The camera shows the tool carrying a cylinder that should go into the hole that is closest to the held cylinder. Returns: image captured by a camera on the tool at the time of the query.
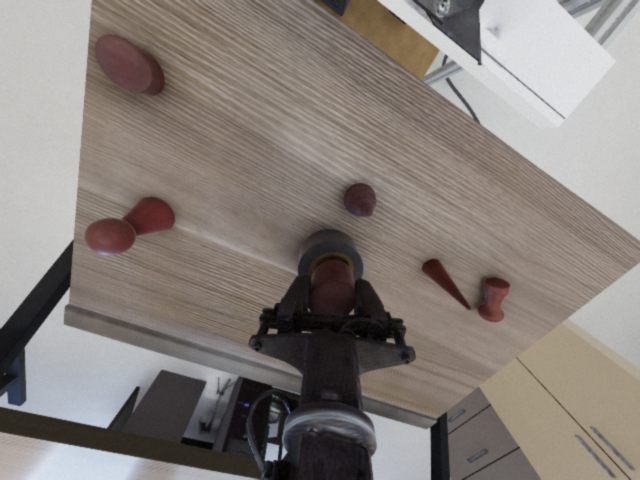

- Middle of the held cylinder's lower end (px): (332,277)
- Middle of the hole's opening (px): (330,271)
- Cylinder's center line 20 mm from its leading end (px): (332,288)
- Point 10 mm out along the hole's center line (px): (331,276)
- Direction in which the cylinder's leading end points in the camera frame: [0.05, -0.31, 0.95]
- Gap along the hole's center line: 18.2 mm
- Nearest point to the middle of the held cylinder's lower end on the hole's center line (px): (332,281)
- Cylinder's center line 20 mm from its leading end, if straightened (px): (333,290)
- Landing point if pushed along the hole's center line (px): (330,267)
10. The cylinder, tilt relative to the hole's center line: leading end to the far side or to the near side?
Far side
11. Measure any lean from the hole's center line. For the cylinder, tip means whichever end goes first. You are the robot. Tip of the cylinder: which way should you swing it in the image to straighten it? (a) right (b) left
b
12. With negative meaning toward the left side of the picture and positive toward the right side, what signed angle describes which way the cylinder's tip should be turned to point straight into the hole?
-4°
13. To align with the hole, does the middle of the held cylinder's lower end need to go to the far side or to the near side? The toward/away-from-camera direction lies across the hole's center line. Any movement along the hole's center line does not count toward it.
Far side
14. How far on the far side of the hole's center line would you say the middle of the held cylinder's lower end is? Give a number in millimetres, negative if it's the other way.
-4.5
